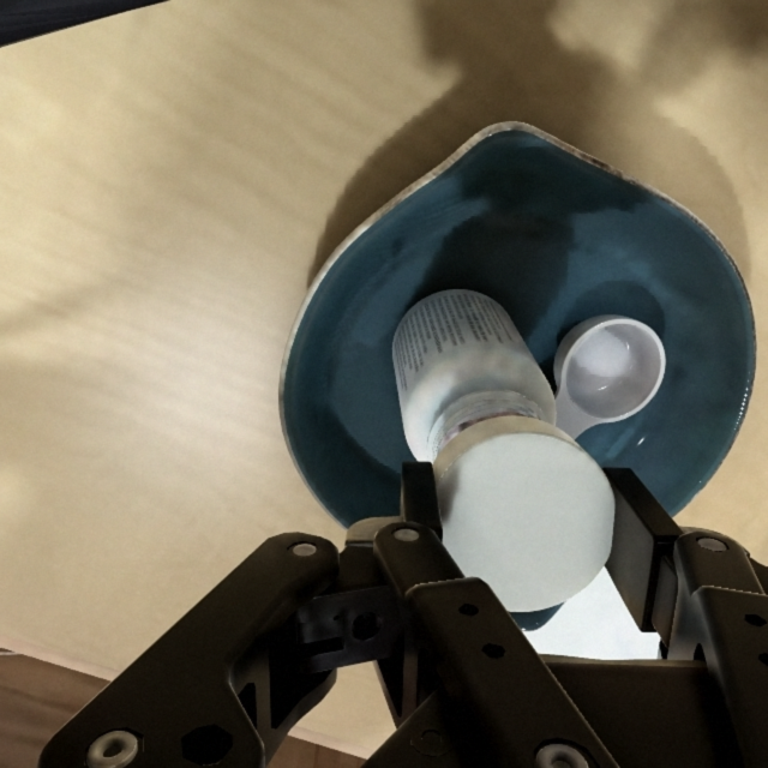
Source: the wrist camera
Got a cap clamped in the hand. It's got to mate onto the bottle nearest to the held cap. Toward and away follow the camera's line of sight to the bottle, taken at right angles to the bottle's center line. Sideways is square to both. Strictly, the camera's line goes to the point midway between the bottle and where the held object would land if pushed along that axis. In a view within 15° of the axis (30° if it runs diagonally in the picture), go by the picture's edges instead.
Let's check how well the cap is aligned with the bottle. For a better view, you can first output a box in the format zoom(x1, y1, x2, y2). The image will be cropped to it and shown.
zoom(300, 270, 710, 680)
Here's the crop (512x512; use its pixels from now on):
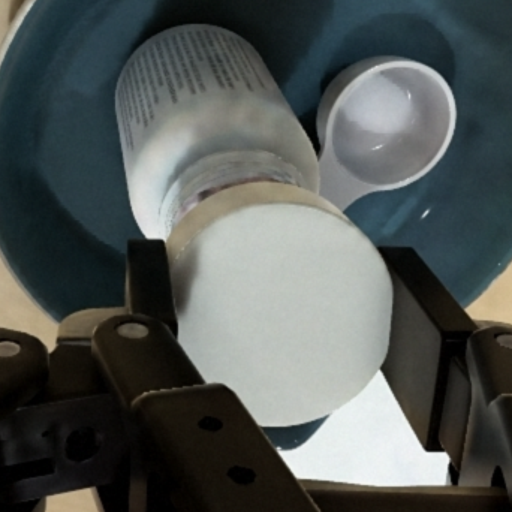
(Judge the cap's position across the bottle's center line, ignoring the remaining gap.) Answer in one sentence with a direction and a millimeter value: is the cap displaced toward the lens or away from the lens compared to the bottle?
It is displaced 9.2 mm toward the lens.
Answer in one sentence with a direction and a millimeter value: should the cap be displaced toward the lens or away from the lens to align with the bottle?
It should be displaced 9.2 mm away from the lens.
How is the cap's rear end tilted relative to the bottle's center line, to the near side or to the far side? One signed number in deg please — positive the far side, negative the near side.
-18.9
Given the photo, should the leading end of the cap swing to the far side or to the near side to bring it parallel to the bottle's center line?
near side
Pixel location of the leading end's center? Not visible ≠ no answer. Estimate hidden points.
(262,287)
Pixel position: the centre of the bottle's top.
(246,243)
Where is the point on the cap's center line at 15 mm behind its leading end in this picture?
(275,313)
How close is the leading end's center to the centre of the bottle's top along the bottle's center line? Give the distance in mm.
28.0 mm
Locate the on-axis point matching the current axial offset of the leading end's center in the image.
(273,320)
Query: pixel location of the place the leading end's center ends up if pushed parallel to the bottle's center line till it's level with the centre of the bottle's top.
(235,213)
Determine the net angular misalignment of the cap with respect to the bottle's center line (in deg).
19.1°
